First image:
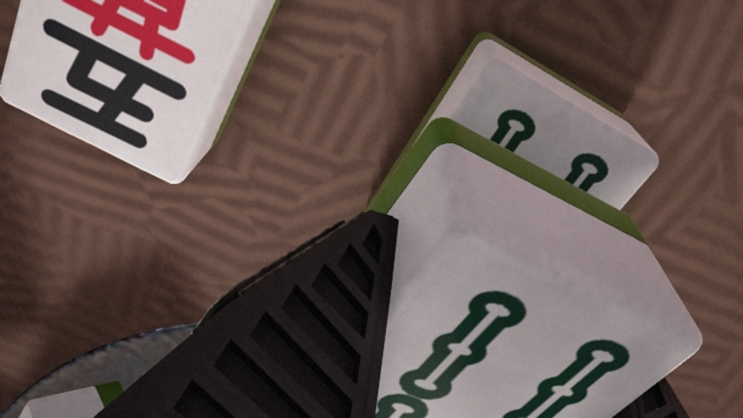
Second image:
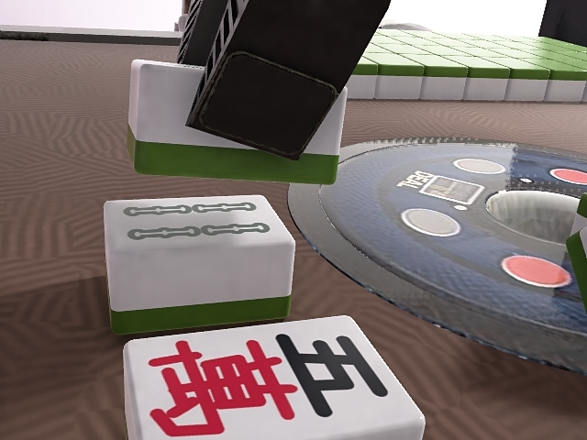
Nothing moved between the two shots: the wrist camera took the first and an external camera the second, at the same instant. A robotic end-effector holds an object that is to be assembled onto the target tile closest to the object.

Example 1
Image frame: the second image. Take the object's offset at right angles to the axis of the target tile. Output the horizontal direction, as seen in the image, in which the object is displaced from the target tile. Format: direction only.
right
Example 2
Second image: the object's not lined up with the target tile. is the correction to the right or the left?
to the left
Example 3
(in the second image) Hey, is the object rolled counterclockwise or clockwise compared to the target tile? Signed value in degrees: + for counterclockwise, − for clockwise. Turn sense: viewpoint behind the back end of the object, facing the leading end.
-1
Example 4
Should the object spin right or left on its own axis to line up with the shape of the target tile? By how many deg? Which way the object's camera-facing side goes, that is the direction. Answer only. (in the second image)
right, 1°
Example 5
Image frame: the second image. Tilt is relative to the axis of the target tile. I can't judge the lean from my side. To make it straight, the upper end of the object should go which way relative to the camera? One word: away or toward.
toward
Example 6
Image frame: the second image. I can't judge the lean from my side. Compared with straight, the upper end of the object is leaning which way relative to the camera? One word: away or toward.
away
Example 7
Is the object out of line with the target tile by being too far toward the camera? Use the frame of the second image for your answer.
Yes
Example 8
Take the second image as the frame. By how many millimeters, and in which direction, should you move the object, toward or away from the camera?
6.9 mm away from the camera
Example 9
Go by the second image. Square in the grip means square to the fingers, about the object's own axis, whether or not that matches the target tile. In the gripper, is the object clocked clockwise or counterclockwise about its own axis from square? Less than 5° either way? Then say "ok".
ok
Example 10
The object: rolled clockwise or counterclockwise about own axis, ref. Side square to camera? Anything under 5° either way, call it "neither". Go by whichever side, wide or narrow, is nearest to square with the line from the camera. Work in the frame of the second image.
counterclockwise
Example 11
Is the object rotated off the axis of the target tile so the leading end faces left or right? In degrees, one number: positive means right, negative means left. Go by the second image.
-3
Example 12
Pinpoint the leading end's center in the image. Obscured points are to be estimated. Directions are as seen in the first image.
[443, 280]
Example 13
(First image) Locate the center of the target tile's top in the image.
[497, 221]
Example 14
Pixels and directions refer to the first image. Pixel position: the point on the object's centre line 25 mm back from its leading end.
[465, 414]
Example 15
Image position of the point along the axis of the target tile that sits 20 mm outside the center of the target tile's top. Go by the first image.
[510, 282]
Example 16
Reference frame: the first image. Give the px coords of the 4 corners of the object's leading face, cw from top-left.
[436, 106], [637, 216], [447, 401], [274, 337]
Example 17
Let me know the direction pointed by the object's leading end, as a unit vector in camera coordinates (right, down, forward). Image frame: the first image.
[-0.02, -0.58, 0.81]
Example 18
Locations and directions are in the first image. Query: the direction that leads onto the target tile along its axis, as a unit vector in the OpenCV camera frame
[0.08, -0.45, 0.89]
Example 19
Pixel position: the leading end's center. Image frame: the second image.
[226, 167]
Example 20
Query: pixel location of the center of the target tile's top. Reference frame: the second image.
[196, 219]
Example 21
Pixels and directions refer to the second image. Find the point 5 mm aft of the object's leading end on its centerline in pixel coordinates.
[228, 148]
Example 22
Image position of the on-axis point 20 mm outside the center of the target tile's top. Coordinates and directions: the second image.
[198, 152]
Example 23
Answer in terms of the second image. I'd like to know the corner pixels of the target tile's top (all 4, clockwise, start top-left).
[102, 198], [264, 192], [298, 241], [108, 253]
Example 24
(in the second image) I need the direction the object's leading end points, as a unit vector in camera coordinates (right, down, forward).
[-0.11, 0.96, 0.24]
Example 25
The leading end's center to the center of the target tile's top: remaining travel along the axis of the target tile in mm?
18.3 mm
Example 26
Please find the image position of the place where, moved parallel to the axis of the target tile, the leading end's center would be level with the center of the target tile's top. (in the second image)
[223, 230]
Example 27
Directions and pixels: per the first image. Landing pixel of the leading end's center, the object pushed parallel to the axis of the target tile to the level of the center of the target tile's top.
[440, 226]
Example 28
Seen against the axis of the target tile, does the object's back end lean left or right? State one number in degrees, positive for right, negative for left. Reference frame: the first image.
+4
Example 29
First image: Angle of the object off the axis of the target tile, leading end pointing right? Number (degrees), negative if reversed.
-4
